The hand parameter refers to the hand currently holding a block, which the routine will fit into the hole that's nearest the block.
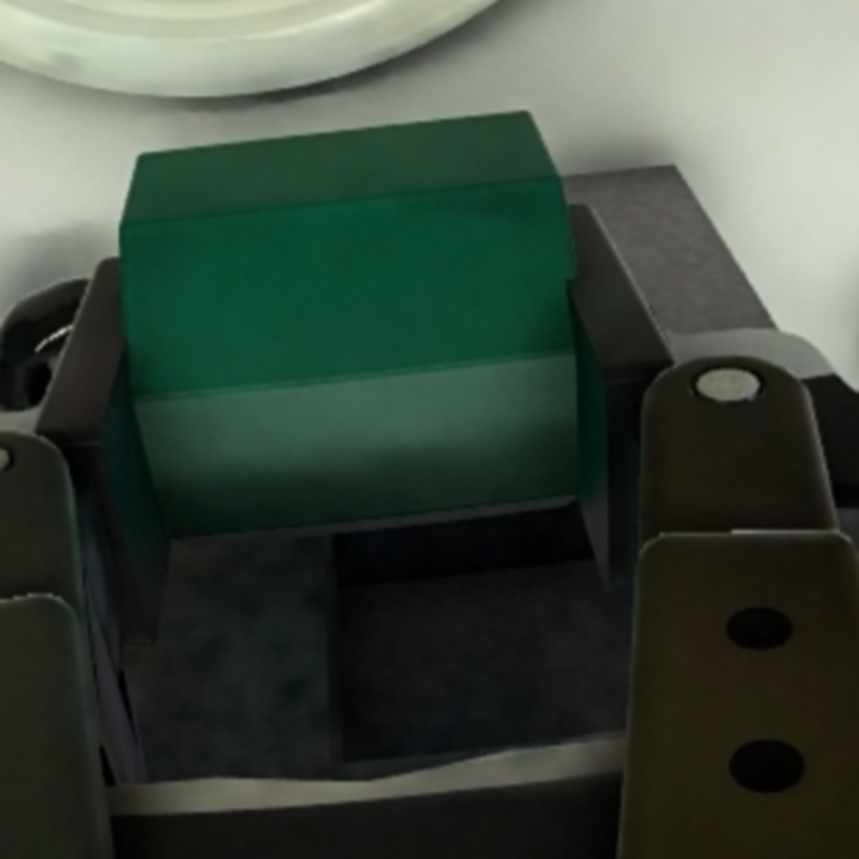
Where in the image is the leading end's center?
(373, 481)

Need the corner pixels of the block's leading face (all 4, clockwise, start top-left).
(197, 447), (539, 410), (570, 514), (187, 556)

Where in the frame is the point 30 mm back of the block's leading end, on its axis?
(344, 240)

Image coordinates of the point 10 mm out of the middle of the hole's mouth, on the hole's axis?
(524, 519)

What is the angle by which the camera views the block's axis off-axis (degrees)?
51 degrees

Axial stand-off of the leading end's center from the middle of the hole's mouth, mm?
4.4 mm

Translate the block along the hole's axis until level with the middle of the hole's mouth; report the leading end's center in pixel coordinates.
(377, 512)

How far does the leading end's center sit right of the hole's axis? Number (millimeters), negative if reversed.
-15.1

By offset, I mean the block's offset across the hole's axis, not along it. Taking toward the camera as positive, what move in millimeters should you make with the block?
14.9 mm

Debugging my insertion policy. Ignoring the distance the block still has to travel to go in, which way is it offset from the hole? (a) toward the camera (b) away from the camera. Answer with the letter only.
b
